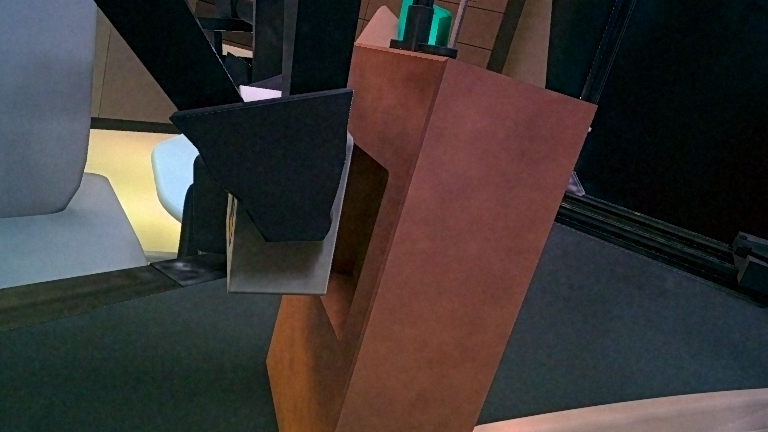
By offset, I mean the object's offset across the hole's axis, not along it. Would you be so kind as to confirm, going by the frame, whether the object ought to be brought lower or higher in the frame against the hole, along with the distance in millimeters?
Lower, 8.3 mm

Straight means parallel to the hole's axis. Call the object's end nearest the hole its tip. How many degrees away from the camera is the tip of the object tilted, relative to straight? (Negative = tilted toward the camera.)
-3.2°

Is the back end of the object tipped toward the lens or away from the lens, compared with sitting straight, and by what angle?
Away from the lens, 3.2°

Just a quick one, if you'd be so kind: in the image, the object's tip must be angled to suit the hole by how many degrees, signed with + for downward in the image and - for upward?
+5.8°

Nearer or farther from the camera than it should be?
farther
